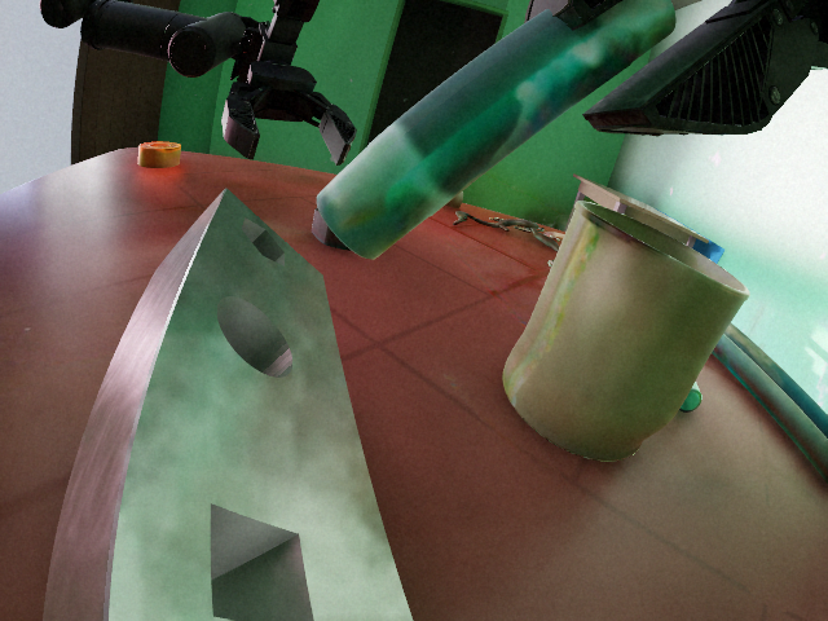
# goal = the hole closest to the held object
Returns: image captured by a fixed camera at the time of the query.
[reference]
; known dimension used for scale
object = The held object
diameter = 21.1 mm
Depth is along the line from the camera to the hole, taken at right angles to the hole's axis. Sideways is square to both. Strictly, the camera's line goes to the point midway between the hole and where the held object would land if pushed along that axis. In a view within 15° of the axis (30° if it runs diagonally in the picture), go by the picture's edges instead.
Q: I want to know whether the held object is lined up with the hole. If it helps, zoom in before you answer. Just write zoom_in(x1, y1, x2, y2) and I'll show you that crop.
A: zoom_in(40, 0, 550, 510)
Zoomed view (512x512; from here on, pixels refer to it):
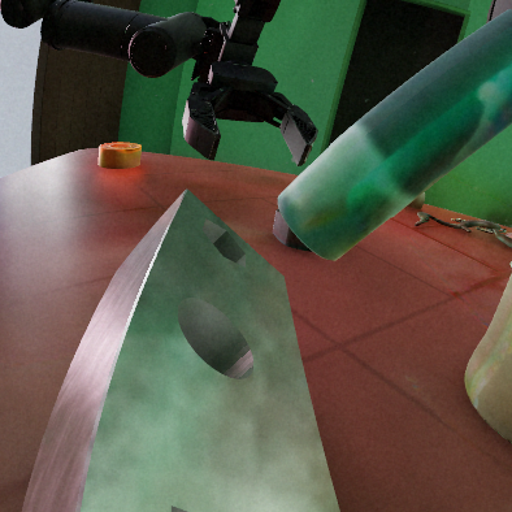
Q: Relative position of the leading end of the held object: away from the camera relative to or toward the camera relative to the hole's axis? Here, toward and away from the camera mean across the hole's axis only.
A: Away
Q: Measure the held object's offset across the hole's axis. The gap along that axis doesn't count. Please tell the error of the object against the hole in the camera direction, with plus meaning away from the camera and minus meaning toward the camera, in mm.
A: +12.4 mm
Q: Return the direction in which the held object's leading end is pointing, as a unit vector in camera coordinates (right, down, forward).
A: [-0.76, 0.59, 0.28]
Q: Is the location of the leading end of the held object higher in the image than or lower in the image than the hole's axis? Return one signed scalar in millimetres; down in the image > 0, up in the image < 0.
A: -4.1
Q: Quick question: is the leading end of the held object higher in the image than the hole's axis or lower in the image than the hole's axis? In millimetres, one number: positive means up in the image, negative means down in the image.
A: 4.1
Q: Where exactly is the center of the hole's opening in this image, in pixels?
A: [217, 337]
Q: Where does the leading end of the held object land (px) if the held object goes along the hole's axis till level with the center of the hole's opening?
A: [222, 307]
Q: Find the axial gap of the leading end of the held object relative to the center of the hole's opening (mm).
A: 28.4
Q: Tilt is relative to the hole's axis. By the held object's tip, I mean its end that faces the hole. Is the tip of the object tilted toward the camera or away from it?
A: away
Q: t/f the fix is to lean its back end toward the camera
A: false
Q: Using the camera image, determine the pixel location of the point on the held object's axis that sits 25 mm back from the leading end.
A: [391, 156]
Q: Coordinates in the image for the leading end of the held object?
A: [306, 228]
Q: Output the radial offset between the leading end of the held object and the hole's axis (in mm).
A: 13.1
